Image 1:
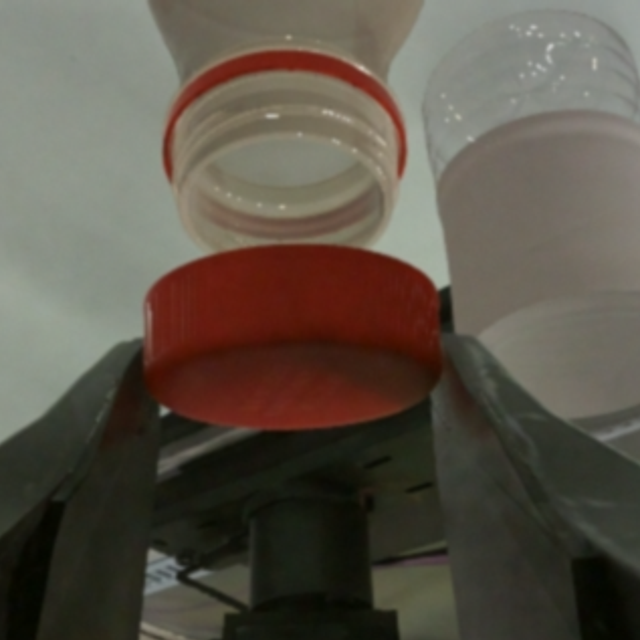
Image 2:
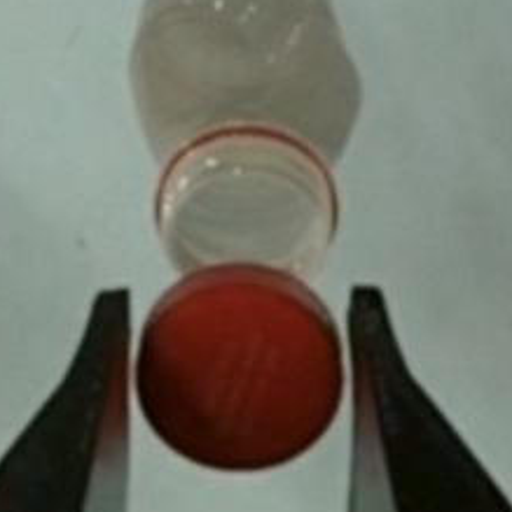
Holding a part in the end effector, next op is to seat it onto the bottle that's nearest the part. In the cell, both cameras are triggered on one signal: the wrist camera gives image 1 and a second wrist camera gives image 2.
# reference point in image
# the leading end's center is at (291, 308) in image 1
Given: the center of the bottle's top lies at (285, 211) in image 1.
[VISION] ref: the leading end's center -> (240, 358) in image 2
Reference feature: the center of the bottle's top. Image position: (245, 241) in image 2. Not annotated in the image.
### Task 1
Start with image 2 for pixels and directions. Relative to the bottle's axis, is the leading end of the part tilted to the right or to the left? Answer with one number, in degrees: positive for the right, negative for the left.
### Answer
1
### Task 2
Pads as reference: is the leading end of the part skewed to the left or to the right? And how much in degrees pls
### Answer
0 degrees
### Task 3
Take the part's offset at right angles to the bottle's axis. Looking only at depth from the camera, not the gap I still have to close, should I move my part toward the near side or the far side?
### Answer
Toward the near side.
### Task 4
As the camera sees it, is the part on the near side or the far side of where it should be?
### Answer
the far side
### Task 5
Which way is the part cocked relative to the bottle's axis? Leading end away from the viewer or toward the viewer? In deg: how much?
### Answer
13 degrees away
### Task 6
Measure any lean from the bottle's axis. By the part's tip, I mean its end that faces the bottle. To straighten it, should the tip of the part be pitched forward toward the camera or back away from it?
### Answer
The tip should be pitched forward toward the camera.
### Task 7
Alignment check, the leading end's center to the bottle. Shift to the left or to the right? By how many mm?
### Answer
0.7 mm right
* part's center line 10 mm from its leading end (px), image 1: (293, 377)
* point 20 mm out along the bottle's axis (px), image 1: (287, 313)
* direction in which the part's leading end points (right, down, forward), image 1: [-0.03, -0.94, 0.34]
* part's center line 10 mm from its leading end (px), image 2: (238, 381)
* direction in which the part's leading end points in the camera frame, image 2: [0.03, -0.43, 0.90]
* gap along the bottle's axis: 26.4 mm
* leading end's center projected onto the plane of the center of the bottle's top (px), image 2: (241, 280)
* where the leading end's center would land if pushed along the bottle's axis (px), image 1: (288, 166)
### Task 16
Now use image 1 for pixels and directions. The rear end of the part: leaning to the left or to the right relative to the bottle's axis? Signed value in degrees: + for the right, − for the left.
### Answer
1
